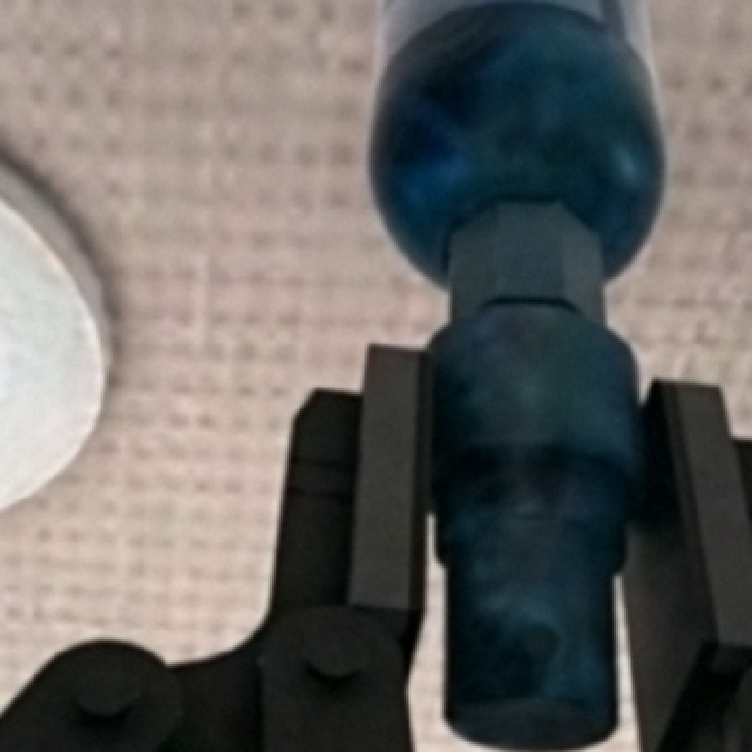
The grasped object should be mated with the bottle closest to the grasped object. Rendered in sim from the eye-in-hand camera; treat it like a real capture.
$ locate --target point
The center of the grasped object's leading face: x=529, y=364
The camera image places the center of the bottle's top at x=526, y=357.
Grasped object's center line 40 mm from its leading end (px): x=521, y=708
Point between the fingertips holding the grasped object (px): x=529, y=467
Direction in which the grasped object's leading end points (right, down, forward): [0.06, -0.83, 0.56]
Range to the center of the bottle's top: 18.5 cm
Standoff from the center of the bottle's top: 3.6 mm
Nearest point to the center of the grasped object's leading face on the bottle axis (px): x=526, y=379
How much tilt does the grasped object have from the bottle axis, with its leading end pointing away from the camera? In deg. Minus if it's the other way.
-12
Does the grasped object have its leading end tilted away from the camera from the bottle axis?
No
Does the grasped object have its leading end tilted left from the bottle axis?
No
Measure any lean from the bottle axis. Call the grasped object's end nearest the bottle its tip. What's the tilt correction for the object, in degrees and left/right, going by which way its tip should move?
3° left
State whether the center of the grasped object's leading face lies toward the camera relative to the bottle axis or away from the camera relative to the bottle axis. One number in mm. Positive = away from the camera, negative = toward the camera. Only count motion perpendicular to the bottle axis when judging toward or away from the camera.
-2.3
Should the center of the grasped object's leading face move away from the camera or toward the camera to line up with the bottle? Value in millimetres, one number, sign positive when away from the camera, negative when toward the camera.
2.3
